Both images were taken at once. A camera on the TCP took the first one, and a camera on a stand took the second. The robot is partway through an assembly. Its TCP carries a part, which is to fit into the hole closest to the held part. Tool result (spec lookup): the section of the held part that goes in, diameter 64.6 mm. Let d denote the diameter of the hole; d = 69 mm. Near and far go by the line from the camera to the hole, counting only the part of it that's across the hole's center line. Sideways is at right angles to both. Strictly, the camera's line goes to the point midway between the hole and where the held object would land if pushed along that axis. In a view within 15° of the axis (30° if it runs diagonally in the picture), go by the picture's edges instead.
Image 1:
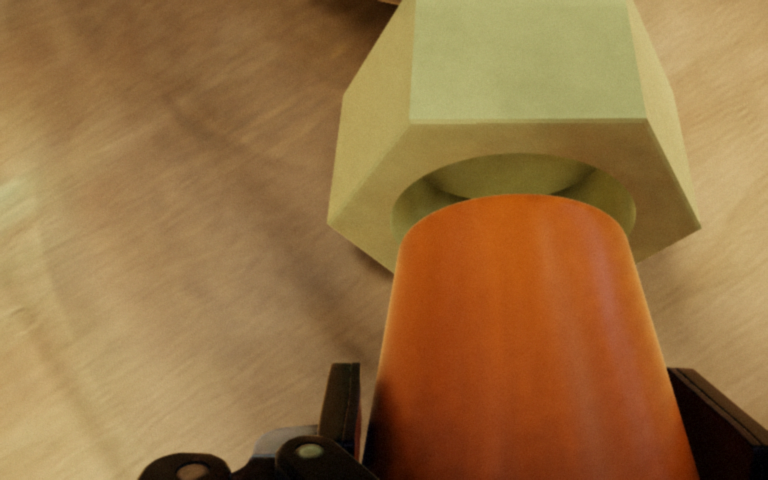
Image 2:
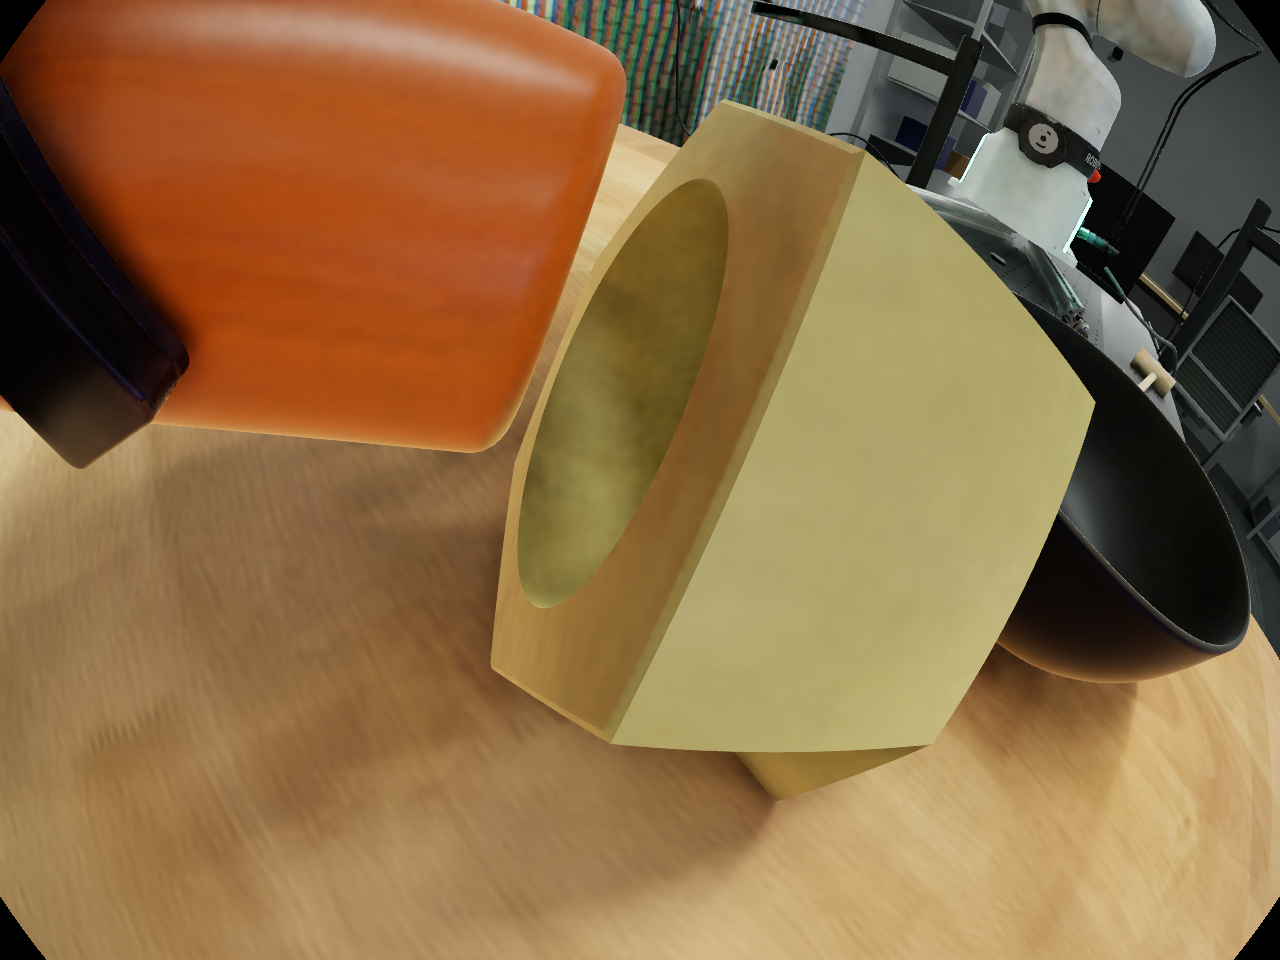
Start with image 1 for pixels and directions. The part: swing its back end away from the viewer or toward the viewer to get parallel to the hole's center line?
toward
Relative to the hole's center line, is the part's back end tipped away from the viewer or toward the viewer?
away
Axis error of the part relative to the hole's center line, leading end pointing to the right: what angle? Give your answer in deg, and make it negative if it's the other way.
-1
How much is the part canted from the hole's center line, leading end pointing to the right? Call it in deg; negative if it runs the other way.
-1
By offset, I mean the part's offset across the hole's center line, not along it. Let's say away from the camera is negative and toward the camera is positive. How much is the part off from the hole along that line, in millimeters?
+16 mm
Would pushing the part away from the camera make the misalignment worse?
No
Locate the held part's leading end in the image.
(509, 240)
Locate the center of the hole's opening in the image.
(508, 227)
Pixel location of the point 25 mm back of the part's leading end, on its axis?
(514, 334)
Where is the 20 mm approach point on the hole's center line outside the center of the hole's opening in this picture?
(511, 289)
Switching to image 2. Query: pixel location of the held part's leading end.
(555, 255)
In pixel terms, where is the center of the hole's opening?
(595, 382)
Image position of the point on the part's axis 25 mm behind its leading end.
(381, 210)
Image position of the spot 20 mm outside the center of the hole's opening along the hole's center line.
(472, 335)
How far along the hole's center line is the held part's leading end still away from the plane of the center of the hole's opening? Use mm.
14 mm
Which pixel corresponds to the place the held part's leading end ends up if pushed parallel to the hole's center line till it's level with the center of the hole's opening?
(643, 294)
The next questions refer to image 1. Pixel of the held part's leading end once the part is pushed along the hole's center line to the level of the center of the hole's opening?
(507, 196)
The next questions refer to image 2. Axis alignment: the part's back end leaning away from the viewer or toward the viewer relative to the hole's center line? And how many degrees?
1° away
